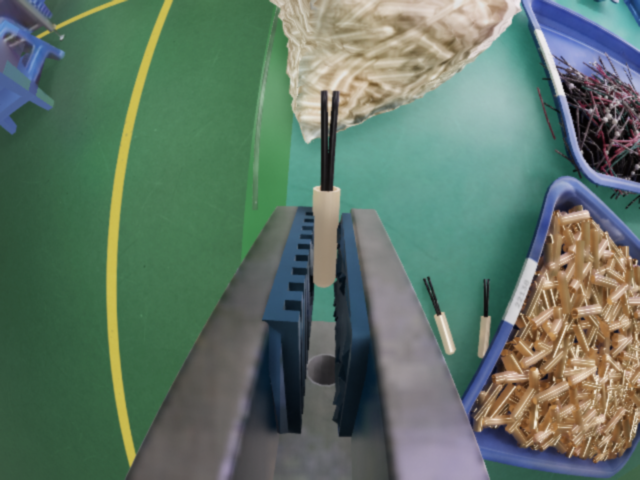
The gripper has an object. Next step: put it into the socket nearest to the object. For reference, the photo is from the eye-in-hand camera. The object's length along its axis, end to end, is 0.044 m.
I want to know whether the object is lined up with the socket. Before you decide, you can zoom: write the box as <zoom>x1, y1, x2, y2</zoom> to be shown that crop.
<zoom>160, 180, 430, 450</zoom>
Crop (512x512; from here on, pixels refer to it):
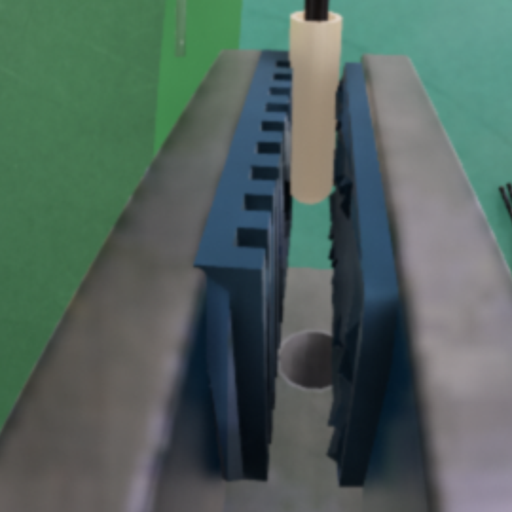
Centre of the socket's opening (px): (314, 359)
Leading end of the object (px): (309, 196)
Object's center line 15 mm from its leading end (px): (313, 84)
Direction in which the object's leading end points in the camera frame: [-0.03, 0.92, 0.39]
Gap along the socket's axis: 31.2 mm
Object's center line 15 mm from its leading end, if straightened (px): (315, 90)
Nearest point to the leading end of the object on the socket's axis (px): (327, 208)

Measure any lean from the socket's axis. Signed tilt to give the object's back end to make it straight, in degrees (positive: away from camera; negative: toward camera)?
-6°

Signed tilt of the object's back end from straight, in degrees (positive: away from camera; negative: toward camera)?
+6°

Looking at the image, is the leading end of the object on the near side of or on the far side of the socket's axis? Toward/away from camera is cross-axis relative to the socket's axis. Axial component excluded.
Far side

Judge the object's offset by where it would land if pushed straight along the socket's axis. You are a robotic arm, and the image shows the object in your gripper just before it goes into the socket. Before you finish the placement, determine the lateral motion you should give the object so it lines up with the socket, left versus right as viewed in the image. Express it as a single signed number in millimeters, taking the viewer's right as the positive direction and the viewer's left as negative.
+2.3 mm
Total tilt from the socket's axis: 7°
